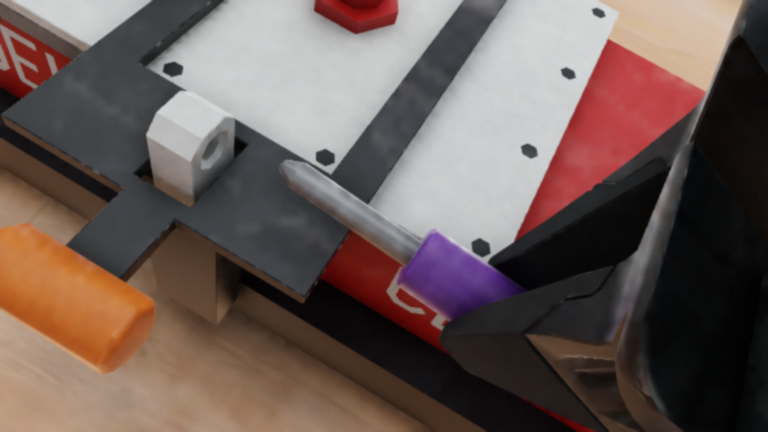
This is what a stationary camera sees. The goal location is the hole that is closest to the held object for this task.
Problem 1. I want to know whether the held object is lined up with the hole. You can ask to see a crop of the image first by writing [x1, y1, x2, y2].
[140, 0, 430, 290]
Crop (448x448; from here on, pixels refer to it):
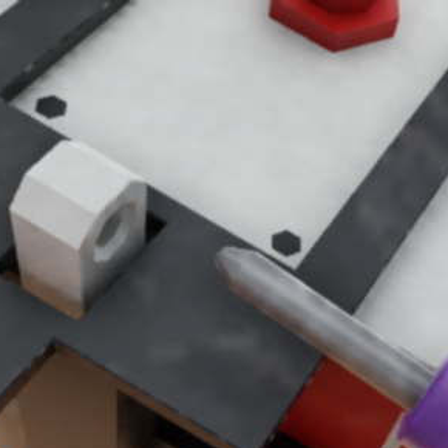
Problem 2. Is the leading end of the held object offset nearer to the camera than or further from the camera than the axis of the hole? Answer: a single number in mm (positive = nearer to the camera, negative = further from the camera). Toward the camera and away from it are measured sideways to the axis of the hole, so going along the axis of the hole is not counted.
6.6
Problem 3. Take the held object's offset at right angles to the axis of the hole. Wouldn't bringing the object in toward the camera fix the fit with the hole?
No
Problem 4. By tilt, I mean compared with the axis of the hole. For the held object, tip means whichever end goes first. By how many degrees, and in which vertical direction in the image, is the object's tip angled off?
4° up
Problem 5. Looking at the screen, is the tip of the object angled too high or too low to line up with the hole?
Too high
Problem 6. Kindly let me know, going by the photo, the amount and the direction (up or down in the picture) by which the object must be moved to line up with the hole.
Down, 4.8 mm
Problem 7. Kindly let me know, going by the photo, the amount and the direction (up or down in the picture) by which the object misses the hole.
Up, 4.8 mm
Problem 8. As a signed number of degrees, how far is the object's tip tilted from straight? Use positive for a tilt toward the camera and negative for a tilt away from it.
+4°
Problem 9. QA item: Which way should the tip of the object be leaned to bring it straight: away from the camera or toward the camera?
The tip should be leaned 4° away from the camera.
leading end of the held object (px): (219, 253)
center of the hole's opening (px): (115, 231)
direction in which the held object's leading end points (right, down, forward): [-0.83, -0.56, 0.00]
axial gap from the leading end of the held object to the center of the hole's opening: 16.7 mm
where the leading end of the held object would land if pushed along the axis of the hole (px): (117, 193)
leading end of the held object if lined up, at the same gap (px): (211, 288)
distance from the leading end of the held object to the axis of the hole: 8.2 mm
